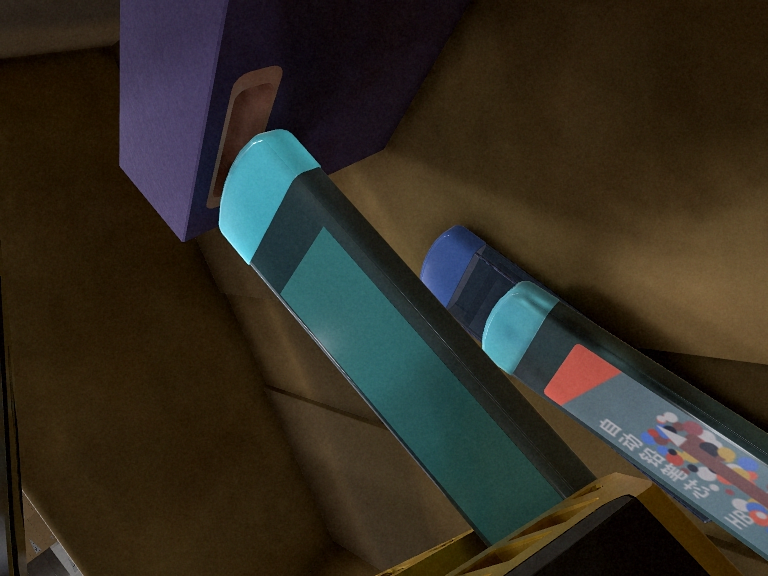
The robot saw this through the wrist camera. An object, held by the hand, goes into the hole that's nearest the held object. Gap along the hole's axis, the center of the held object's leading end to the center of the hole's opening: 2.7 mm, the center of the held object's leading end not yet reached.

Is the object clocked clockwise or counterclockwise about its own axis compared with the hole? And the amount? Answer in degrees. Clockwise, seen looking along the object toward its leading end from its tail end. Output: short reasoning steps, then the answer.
Across its leading end, its midline runs from (223, 174) to (253, 165)
Matched to the hole, that would run from (223, 176) to (254, 163)
So it's rolled about 7° clockwise
=> clockwise, 7°

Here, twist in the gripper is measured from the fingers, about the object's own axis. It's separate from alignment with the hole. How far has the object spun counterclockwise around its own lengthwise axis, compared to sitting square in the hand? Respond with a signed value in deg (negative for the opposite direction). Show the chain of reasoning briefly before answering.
Across its leading end, its midline runs from (223, 174) to (253, 165)
Square in the fingers, that would run from (223, 174) to (253, 165)
So it's rolled about 0°
=> 0
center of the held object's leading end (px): (239, 169)
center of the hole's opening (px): (240, 145)
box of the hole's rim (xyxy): [211, 80, 276, 200]
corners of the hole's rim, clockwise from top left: (236, 91), (276, 80), (244, 186), (211, 200)
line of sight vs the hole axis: 62°
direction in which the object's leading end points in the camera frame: [-0.66, -0.75, 0.12]
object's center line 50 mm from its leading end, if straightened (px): (392, 347)
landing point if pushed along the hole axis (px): (231, 160)
